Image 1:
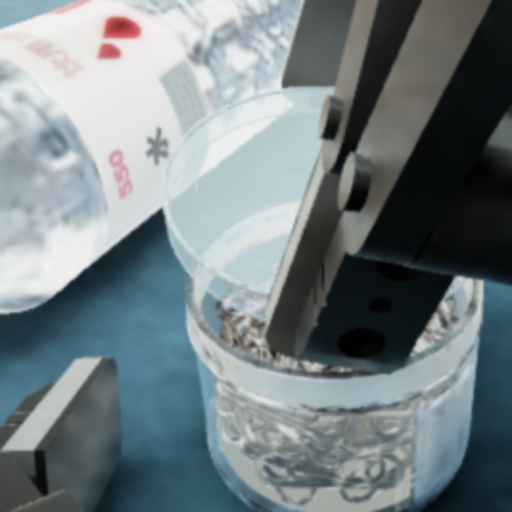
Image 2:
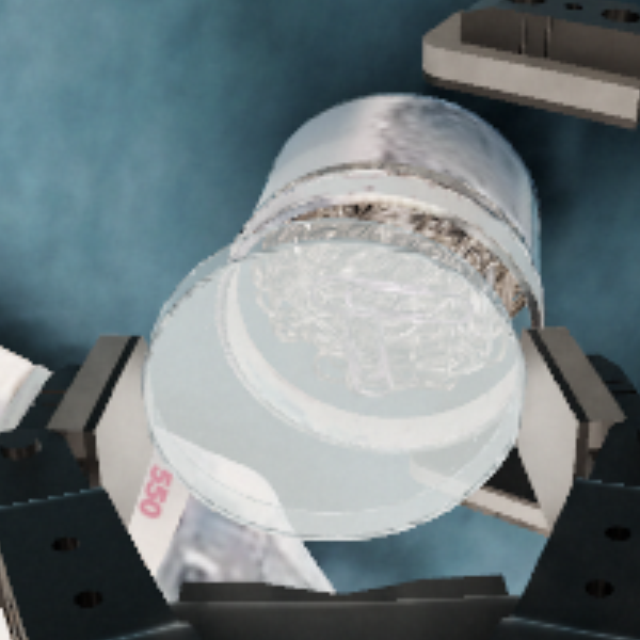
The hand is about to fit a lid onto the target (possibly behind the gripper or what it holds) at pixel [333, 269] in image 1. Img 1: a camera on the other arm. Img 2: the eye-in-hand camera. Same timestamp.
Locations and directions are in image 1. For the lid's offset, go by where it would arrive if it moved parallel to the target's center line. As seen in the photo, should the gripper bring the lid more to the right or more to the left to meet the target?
It should bring it more to the right.

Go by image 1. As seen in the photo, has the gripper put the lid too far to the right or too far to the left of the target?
It has put it too far to the left.

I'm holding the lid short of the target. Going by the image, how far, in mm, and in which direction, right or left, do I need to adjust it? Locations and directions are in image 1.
0.7 mm, right

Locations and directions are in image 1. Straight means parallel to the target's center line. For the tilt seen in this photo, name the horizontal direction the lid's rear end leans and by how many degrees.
Right, 4°

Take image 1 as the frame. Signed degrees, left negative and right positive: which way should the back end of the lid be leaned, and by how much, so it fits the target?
-4°

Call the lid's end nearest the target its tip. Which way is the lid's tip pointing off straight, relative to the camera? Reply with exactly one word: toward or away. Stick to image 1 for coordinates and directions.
away

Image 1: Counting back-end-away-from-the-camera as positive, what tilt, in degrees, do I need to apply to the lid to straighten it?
11 degrees

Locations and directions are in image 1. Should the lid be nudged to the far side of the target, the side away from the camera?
No
